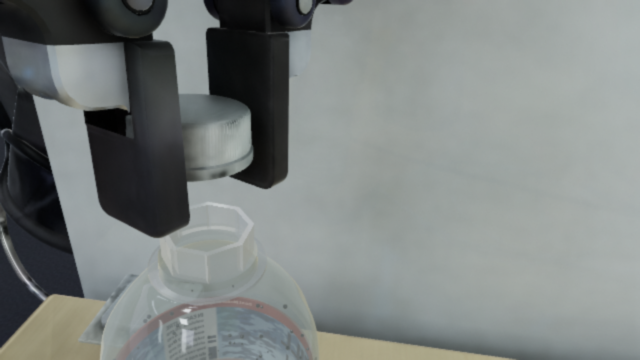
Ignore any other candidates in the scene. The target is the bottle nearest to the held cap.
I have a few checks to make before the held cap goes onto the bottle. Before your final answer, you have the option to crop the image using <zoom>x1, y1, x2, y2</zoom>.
<zoom>90, 100, 330, 340</zoom>
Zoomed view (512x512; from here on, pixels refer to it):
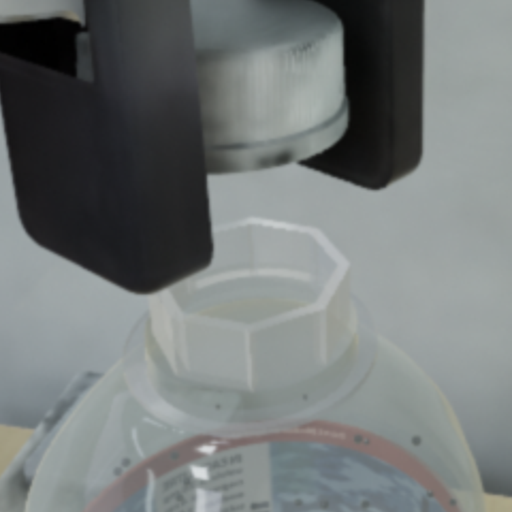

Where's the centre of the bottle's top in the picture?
[250, 269]

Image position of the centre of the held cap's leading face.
[217, 122]

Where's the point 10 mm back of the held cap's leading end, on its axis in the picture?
[212, 34]

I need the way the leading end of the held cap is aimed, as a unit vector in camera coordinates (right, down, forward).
[-0.07, 0.91, 0.41]

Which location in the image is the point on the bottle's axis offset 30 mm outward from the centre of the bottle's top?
[237, 30]

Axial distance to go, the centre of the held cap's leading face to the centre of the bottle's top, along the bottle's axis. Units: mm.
18 mm

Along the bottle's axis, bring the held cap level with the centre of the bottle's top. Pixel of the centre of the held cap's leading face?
[226, 258]

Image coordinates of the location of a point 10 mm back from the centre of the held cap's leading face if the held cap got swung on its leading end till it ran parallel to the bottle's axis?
[211, 37]

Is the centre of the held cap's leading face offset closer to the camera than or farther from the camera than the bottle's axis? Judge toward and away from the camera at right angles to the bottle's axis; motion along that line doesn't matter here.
Farther

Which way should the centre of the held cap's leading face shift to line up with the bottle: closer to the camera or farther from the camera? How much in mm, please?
3 mm closer

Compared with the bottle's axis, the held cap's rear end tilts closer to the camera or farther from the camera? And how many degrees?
5° farther

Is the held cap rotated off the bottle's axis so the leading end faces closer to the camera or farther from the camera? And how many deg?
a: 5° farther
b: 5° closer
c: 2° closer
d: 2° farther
b

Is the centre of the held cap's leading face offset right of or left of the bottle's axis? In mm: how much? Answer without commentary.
3 mm left

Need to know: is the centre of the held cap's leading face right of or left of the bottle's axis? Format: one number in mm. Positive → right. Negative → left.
-3
